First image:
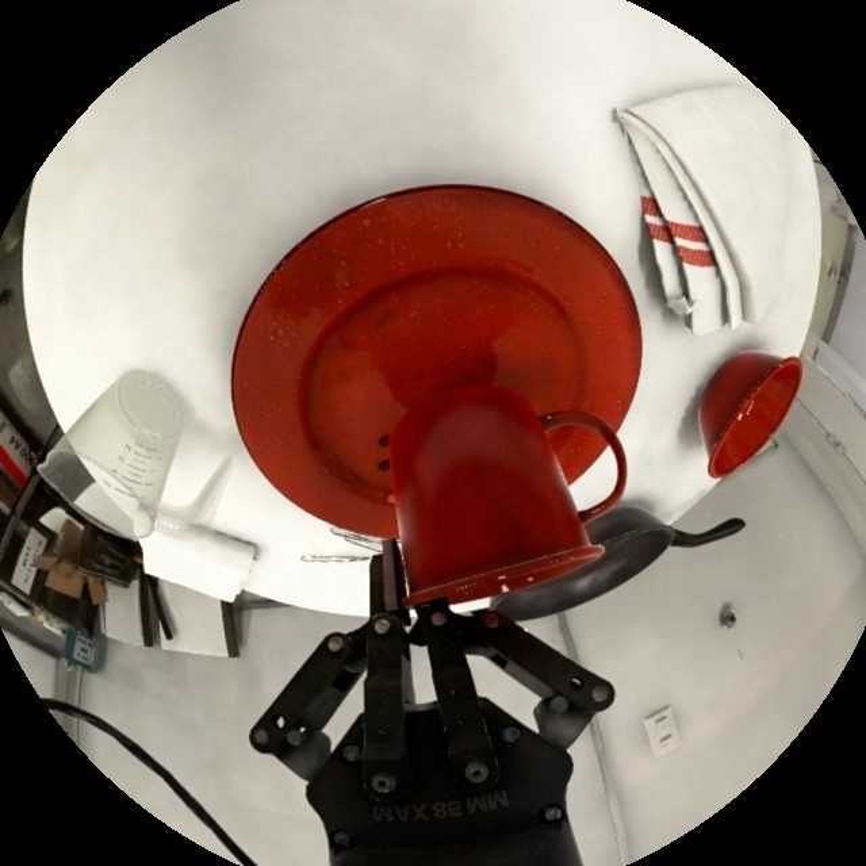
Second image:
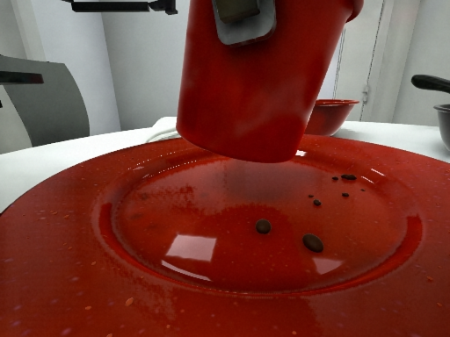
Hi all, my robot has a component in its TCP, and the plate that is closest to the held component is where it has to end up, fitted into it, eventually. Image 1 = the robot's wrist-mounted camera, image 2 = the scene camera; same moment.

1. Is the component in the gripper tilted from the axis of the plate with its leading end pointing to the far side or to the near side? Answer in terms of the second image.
Far side
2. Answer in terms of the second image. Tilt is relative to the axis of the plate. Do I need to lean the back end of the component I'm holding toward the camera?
No.
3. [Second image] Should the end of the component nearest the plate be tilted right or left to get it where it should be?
right
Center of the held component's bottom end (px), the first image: [462, 434]
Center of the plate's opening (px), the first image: [456, 413]
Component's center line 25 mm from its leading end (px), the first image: [474, 476]
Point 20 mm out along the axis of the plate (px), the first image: [464, 437]
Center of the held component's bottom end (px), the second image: [235, 140]
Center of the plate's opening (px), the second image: [237, 166]
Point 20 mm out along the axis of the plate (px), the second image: [237, 138]
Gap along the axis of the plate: 1.90 cm
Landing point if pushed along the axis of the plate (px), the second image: [235, 166]
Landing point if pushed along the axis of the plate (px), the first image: [455, 412]
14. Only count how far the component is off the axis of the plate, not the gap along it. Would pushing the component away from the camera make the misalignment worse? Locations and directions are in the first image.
No
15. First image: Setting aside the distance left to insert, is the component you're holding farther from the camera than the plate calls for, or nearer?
Nearer
